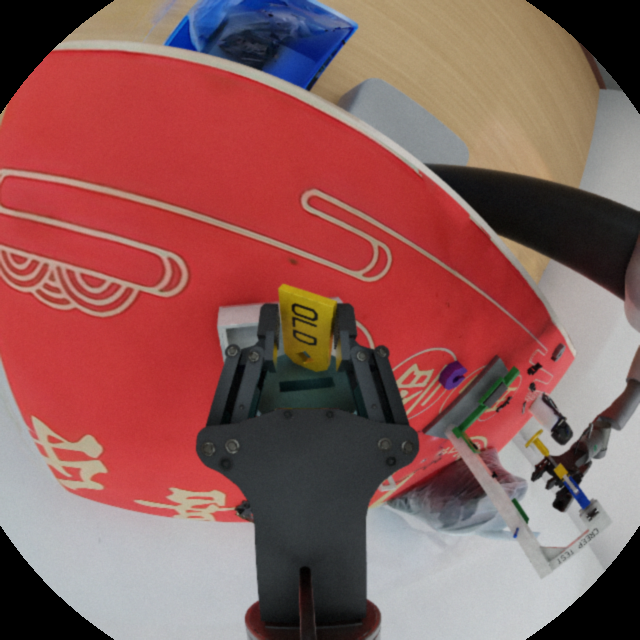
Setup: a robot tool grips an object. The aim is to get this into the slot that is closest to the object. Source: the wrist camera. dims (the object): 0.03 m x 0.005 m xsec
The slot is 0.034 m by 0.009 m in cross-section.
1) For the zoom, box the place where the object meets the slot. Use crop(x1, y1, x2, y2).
crop(220, 270, 380, 430)
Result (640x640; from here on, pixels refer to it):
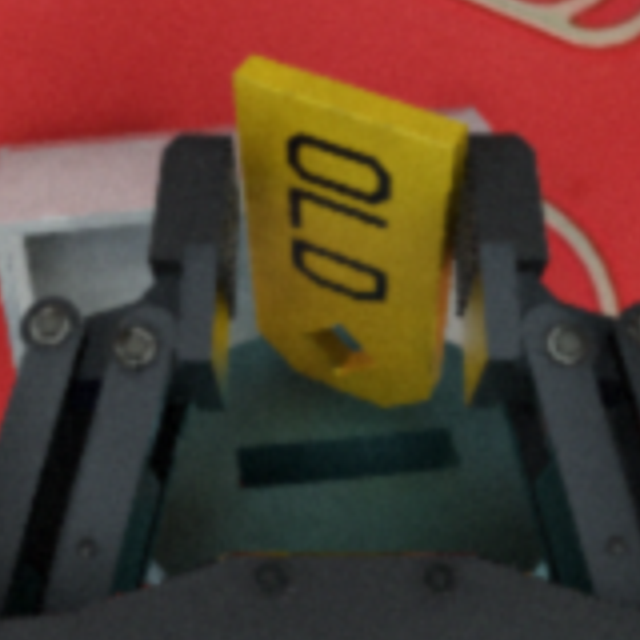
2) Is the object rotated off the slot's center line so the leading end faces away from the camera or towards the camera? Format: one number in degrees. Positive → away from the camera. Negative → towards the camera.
14
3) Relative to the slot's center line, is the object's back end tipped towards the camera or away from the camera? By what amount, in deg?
Towards, 14 deg
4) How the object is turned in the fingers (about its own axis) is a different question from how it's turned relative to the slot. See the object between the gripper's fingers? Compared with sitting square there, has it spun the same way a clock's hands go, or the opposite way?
It has spun the same way as a clock's hands, by 27°.
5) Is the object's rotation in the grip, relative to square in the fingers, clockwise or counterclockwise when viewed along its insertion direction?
Clockwise
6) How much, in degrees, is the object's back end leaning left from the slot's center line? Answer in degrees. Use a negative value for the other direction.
0
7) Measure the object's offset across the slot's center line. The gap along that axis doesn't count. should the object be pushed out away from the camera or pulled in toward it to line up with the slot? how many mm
pulled in toward the camera, 14 mm
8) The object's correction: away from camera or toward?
Toward the camera.
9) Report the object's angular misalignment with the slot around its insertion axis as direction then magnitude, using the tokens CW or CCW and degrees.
CW 35
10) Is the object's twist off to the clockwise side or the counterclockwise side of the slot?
clockwise
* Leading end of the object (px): (347, 379)
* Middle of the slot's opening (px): (347, 458)
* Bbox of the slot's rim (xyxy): [236, 427, 461, 489]
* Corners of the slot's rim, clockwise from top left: (236, 447), (448, 427), (461, 467), (239, 489)
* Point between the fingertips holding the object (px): (347, 160)
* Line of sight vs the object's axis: 35 deg
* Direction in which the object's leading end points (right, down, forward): [-0.04, 0.70, 0.71]
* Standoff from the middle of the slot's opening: 4 mm
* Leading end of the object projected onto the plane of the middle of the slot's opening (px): (347, 398)
